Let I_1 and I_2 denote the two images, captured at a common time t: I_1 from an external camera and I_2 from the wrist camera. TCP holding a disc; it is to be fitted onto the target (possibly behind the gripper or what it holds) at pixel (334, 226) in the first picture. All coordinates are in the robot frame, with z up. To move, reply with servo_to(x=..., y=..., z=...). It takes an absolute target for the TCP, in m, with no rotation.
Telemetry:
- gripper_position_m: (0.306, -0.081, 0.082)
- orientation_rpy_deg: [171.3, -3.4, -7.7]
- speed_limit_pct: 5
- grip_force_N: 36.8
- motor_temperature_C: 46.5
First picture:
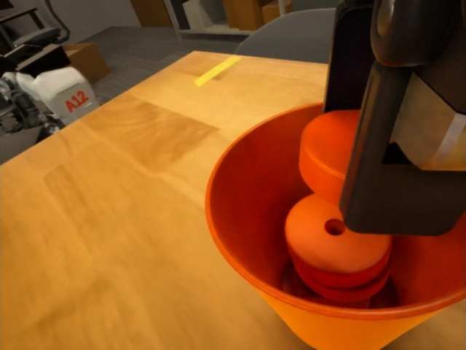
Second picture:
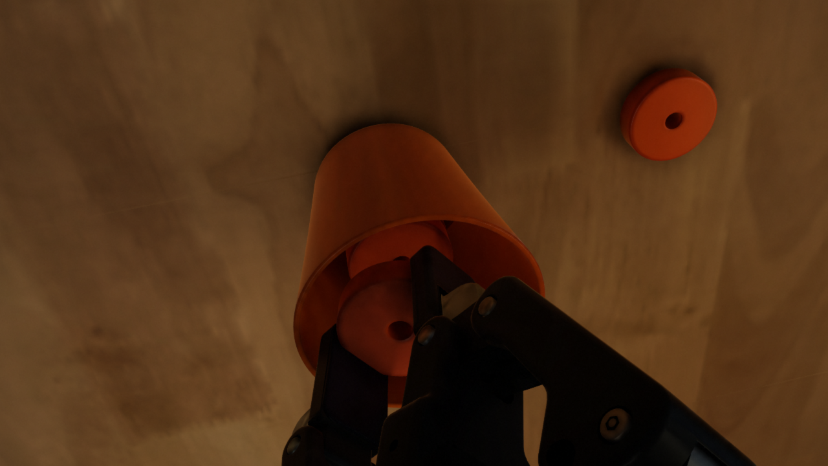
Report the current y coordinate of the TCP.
-0.081
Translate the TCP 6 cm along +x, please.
servo_to(x=0.366, y=-0.081, z=0.082)
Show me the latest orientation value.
[171.3, -3.4, -7.7]
